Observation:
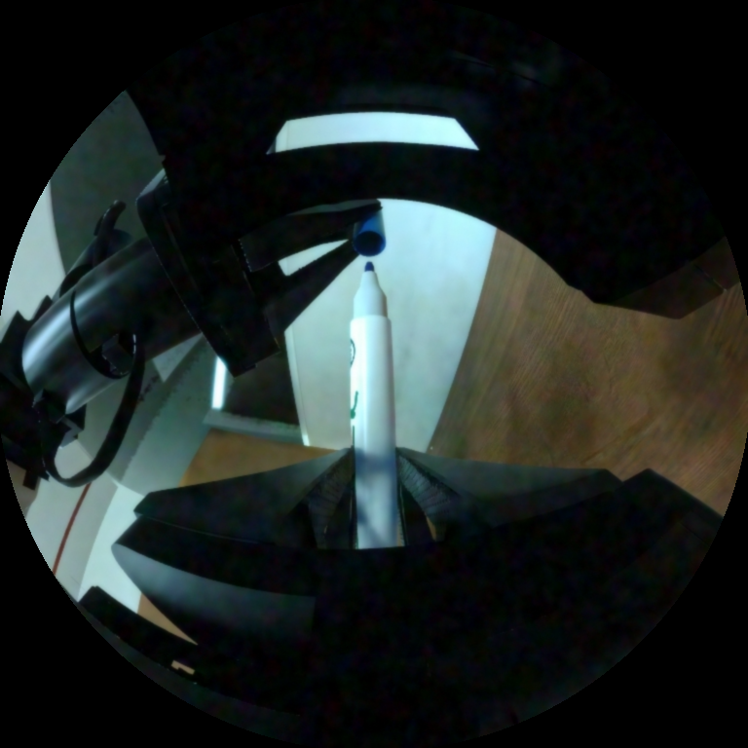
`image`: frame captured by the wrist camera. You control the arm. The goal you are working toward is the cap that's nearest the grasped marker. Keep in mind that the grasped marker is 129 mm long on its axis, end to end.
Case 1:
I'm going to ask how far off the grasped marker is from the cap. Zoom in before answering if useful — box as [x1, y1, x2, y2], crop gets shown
[310, 220, 420, 330]
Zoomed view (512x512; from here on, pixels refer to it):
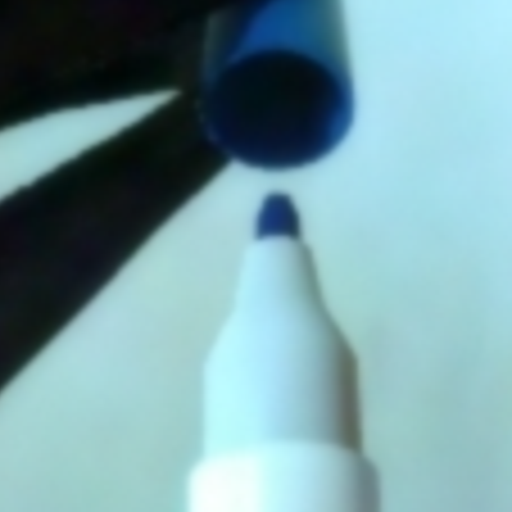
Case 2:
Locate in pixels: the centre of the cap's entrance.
(276, 108)
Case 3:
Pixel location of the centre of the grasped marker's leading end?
(277, 193)
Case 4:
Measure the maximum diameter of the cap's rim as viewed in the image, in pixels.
137 px
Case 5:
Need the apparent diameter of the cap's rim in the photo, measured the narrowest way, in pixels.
113 px
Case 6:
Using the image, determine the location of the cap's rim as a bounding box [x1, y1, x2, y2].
[208, 50, 345, 164]
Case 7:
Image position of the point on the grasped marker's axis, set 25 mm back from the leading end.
(283, 447)
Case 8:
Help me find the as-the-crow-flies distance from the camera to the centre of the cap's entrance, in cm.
12.4 cm
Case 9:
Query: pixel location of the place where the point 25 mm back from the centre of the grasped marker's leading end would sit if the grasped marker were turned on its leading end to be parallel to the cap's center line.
(276, 379)
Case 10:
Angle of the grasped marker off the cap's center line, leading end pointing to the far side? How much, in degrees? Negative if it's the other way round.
-22
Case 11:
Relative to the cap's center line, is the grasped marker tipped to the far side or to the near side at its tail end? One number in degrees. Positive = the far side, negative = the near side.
22
